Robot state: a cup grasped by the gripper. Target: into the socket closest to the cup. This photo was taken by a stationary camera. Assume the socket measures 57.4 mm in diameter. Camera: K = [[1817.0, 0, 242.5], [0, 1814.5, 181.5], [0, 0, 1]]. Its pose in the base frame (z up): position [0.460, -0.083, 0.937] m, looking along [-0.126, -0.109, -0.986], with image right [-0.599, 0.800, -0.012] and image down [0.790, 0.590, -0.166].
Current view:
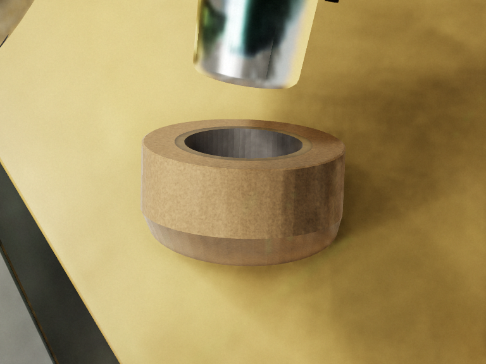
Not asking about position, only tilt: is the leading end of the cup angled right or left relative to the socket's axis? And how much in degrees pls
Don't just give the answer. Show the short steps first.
Leading end at [244, 78]
30 mm back along its center line: [254, 17]
If it were straight, that would be at [246, 16]
The difference has a component of 8.3 px right
At about 2.11 px/mm, that's 8.3 / 2.11 = 3.9 mm
Its tail end leans asin(3.9 / 30) = 7° that way, so its leading end points left
=> 7 degrees left

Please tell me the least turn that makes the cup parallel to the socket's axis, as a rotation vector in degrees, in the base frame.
[1, 4, 7]

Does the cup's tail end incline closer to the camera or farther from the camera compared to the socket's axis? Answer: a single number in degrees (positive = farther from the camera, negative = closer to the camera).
3

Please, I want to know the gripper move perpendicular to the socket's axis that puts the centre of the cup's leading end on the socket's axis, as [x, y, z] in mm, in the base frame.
[-0.3, 0.6, 0.2]

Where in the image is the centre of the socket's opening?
[243, 142]

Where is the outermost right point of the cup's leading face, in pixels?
[294, 86]

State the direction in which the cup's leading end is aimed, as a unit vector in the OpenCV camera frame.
[-0.16, 0.96, 0.23]

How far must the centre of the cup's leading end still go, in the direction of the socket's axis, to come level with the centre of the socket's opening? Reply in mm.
31.8 mm

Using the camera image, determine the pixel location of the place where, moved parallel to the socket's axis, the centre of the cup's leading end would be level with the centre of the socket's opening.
[242, 142]
